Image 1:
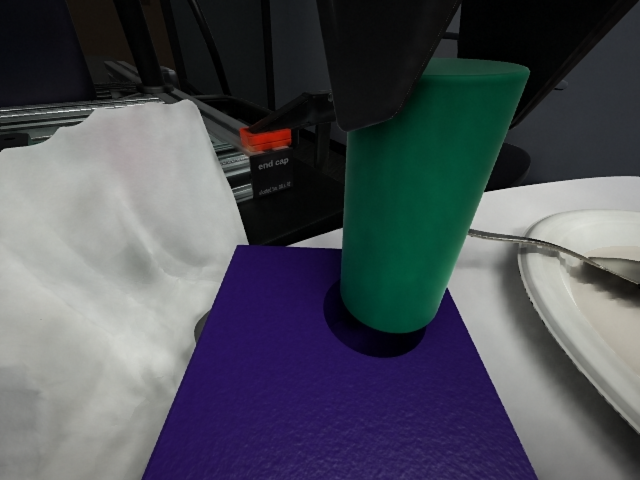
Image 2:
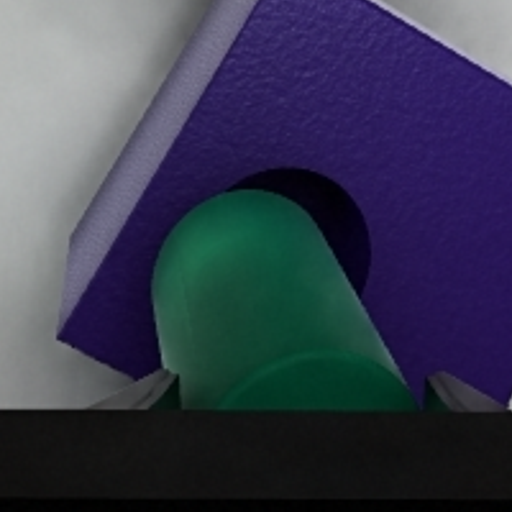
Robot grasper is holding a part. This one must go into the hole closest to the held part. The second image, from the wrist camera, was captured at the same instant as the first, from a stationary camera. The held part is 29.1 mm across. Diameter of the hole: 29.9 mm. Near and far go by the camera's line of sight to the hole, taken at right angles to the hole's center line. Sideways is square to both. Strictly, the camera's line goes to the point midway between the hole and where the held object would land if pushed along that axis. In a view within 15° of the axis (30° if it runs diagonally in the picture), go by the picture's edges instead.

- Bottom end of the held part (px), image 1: [387, 292]
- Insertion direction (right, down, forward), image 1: [-0.04, 0.79, 0.61]
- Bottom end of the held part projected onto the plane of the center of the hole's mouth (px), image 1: [386, 295]
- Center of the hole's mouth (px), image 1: [373, 308]
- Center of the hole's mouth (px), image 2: [282, 259]
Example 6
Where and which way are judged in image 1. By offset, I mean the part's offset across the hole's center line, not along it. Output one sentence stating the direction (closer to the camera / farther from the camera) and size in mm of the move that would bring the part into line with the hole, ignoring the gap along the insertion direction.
Move it 6.5 mm closer to the camera.
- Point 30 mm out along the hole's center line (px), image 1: [395, 223]
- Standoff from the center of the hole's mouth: 1.5 mm
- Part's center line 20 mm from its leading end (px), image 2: [260, 332]
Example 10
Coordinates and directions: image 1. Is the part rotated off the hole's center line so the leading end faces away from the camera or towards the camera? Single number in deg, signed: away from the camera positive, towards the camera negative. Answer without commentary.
1.1
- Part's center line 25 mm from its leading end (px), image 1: [401, 224]
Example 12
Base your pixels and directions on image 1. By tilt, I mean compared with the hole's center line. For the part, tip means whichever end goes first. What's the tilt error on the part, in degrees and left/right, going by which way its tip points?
2.8° right
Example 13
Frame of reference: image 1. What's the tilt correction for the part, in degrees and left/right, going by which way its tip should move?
2.8° left
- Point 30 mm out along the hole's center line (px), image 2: [308, 336]
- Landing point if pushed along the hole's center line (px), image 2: [240, 274]
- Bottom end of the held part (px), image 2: [241, 278]
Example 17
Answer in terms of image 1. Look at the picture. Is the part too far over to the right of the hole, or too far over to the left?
right
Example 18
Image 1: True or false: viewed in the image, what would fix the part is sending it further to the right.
False
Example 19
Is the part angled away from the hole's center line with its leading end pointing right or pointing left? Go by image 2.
Left
